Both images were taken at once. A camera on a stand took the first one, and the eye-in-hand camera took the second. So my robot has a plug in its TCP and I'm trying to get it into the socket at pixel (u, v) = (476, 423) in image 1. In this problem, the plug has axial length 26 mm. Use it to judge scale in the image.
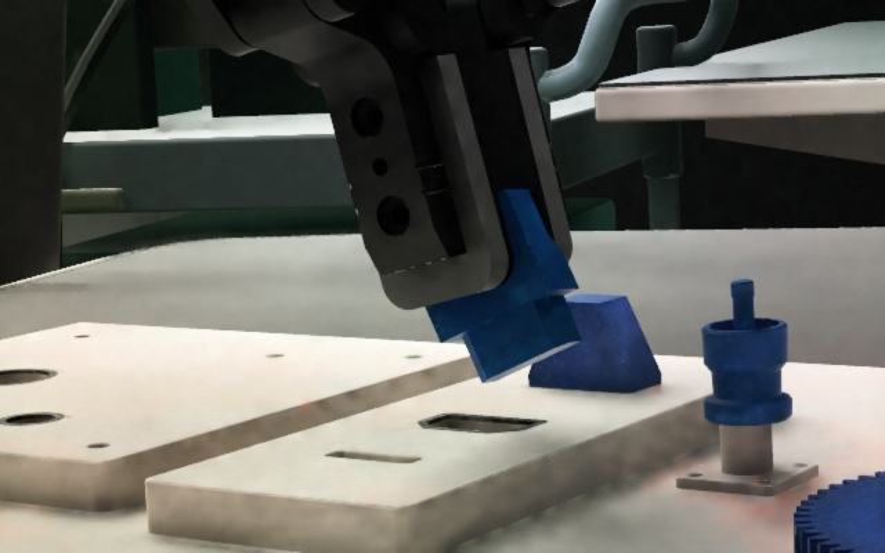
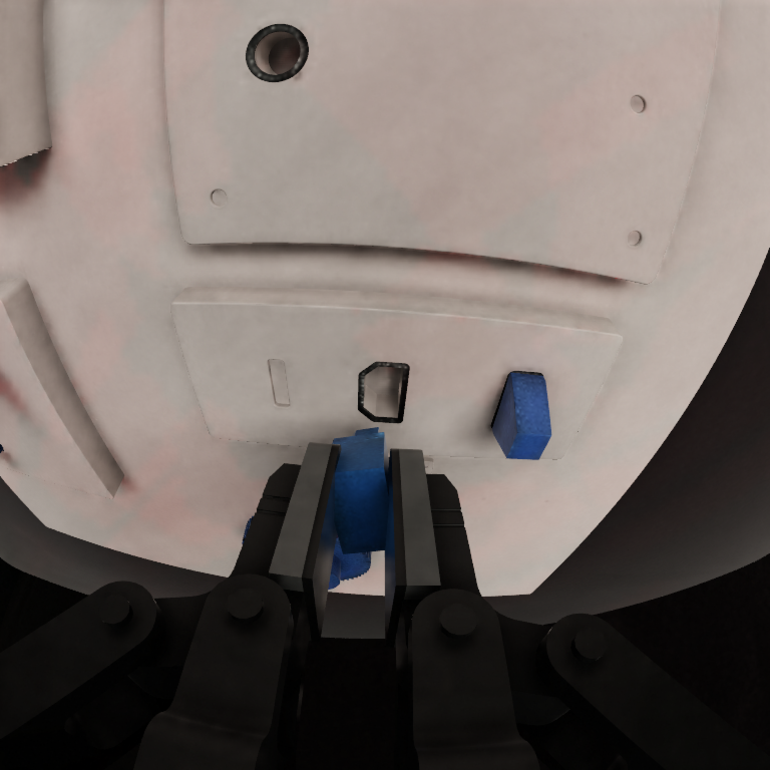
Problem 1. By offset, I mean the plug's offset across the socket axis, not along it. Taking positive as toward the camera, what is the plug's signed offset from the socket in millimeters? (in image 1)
+9.4 mm

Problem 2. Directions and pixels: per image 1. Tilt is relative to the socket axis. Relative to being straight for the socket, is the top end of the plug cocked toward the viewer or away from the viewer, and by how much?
Away from the viewer, 15°

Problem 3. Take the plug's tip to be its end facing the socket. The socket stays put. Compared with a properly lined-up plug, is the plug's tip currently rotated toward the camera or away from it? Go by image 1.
The tip is rotated 15° toward the camera.

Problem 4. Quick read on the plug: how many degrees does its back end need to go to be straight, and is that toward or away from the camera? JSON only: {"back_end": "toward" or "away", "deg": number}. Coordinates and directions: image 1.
{"back_end": "toward", "deg": 15}

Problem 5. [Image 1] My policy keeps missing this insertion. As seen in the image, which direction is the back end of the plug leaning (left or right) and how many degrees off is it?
Left, 20 degrees

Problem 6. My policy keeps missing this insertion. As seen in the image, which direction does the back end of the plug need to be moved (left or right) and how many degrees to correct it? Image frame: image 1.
Right, 20 degrees

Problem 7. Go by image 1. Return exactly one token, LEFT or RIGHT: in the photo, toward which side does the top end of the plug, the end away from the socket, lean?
LEFT

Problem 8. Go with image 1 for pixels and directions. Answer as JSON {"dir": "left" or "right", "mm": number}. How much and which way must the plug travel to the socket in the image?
{"dir": "left", "mm": 9.3}
